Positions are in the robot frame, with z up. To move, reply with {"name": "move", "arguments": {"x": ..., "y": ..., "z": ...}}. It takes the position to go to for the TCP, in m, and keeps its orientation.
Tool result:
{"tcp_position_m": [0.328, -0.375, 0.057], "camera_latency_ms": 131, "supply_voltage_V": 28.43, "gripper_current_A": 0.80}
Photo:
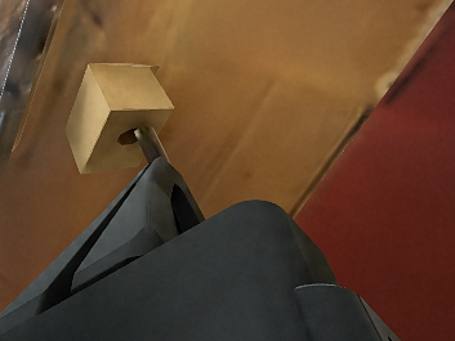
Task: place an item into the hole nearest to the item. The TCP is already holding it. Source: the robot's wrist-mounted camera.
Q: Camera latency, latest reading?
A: 131 ms
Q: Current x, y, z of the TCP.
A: [0.328, -0.375, 0.057]
